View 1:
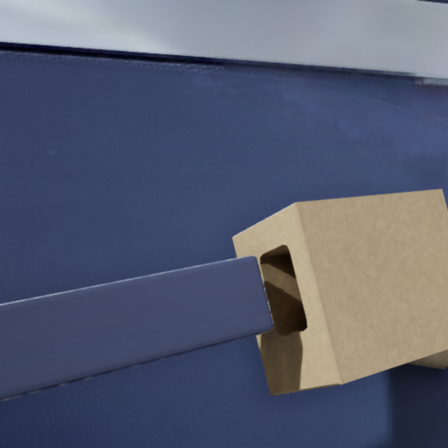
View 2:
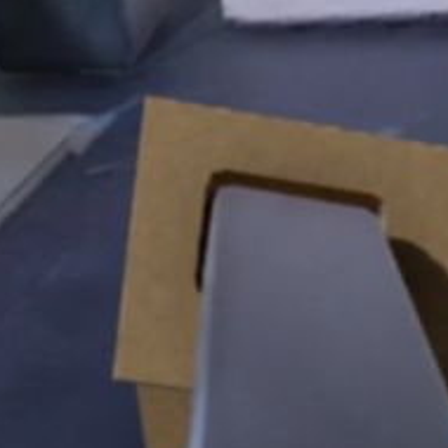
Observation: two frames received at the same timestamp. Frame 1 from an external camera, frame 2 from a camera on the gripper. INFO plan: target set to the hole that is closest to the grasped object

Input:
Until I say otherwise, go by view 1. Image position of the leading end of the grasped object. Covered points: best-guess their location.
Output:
(260, 294)
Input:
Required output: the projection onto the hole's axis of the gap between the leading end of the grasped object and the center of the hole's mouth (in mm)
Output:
5.2
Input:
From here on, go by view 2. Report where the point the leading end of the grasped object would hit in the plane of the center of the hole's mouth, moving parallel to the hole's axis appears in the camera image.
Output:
(287, 248)
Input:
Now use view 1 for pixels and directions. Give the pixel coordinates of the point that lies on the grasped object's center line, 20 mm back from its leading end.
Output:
(160, 317)
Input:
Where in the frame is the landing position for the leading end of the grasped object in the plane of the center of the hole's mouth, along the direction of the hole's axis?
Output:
(281, 290)
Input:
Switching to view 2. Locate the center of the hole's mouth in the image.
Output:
(290, 246)
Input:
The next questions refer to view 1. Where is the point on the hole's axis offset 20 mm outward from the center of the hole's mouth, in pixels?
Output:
(194, 308)
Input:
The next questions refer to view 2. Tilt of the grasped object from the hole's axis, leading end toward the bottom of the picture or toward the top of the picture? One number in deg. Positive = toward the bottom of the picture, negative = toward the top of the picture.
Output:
-13
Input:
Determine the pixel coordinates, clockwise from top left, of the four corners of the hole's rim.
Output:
(208, 166), (390, 197), (369, 324), (191, 296)
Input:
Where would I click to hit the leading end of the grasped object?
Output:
(290, 247)
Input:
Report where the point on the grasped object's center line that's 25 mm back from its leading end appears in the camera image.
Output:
(299, 316)
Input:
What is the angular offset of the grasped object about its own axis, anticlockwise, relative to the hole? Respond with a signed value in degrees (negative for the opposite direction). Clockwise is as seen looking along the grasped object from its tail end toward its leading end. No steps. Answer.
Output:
-1
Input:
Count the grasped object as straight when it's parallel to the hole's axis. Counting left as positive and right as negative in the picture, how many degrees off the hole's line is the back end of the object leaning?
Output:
2°
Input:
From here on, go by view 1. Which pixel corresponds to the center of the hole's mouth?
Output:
(282, 291)
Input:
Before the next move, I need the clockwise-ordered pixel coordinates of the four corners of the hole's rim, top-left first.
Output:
(258, 256), (287, 242), (309, 329), (278, 338)
